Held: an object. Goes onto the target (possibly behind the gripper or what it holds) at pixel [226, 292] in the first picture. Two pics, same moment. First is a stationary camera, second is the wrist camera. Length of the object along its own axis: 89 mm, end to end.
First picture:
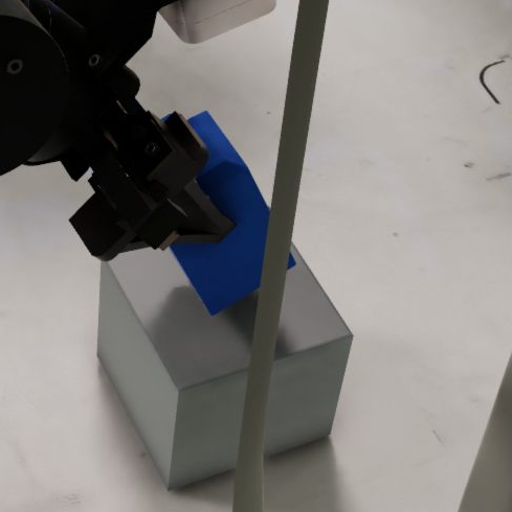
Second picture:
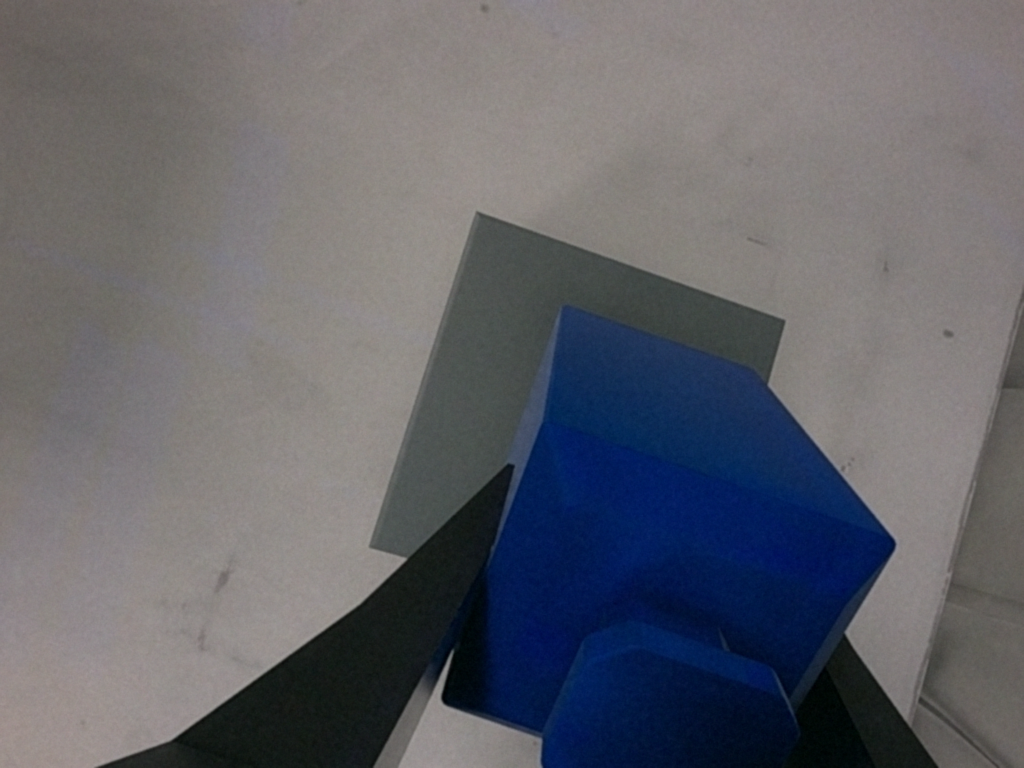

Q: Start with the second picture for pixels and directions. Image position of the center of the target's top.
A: (588, 428)
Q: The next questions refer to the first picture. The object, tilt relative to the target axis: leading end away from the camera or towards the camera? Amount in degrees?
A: 6.2° away
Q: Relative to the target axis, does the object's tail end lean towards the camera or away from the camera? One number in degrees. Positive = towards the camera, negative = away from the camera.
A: 6.2
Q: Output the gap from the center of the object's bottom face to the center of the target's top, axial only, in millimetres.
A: 23.5
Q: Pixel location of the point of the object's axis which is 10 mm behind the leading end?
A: (227, 247)
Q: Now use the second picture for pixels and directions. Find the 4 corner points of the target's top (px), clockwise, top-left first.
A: (475, 208), (788, 319), (698, 641), (366, 549)
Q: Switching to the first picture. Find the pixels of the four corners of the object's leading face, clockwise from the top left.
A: (173, 256), (256, 206), (297, 264), (211, 317)
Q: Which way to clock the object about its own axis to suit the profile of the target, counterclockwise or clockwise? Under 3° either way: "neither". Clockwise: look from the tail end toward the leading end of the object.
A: neither
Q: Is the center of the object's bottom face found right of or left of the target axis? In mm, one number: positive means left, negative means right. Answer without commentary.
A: -1.7
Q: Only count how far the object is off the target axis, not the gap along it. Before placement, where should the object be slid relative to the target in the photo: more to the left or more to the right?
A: It should be slid more to the left.
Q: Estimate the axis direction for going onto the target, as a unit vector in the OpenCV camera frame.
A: [-0.12, 0.65, 0.75]
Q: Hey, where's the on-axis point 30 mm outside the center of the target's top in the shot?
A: (232, 250)
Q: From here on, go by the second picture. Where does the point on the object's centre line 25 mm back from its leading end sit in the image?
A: (628, 476)
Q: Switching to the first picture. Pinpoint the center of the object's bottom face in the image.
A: (234, 260)
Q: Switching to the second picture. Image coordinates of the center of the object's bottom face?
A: (621, 428)
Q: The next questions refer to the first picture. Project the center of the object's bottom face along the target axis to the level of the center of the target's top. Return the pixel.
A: (229, 293)
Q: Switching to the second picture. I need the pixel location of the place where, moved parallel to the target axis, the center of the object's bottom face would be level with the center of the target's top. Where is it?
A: (594, 424)
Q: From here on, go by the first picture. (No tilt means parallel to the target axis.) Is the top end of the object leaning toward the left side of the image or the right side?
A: Left side
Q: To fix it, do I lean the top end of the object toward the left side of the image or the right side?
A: Right side
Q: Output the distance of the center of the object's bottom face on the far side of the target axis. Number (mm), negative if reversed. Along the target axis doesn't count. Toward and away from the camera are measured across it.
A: -0.4
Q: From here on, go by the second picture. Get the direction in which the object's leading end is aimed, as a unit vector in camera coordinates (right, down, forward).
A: [0.10, -0.31, 0.94]
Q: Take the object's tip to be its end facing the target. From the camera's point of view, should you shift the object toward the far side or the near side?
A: The near side
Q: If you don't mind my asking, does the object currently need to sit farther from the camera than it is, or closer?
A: closer
